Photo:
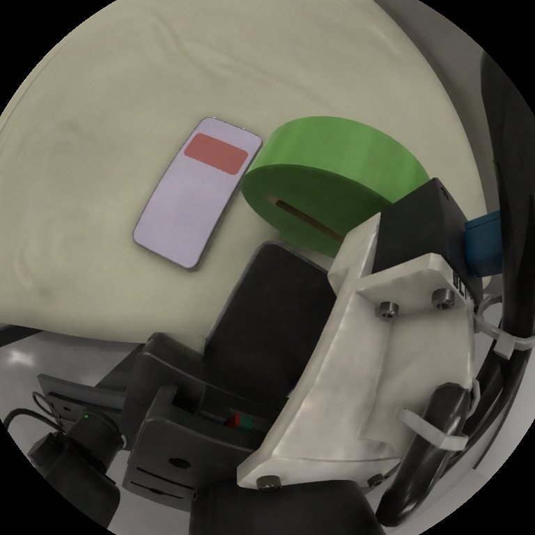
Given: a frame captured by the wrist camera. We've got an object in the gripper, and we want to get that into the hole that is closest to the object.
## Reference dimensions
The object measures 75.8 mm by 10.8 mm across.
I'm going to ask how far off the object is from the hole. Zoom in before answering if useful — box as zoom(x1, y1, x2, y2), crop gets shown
zoom(150, 180, 480, 510)
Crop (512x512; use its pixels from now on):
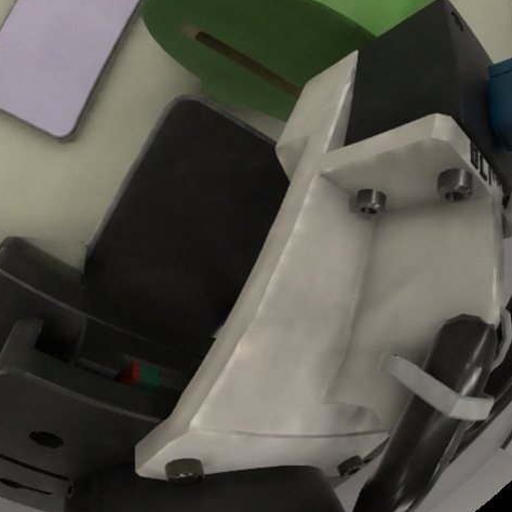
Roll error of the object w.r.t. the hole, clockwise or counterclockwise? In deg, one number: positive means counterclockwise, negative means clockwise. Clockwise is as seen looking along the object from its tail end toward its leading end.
-0.1
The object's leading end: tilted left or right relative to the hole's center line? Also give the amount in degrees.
Right, 5.6 degrees
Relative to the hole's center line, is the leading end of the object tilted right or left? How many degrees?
Right, 5.6 degrees
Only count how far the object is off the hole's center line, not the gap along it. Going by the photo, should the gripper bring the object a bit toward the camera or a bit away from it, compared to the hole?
A bit toward the camera, 4 mm.
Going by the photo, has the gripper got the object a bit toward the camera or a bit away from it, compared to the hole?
A bit away from the camera, 4 mm.
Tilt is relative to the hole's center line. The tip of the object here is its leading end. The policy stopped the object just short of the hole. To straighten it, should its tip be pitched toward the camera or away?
Its tip should be pitched away from the camera.
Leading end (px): (256, 129)
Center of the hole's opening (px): (276, 80)
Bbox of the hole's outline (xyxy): [193, 30, 349, 122]
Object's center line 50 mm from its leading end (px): (196, 230)
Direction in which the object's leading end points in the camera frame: [0.50, -0.87, -0.05]
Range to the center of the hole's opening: 14.0 cm
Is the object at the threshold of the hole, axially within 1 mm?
No
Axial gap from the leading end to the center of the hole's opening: 0.022 m
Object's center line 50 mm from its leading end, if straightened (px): (204, 238)
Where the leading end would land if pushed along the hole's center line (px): (276, 83)
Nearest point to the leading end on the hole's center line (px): (256, 127)
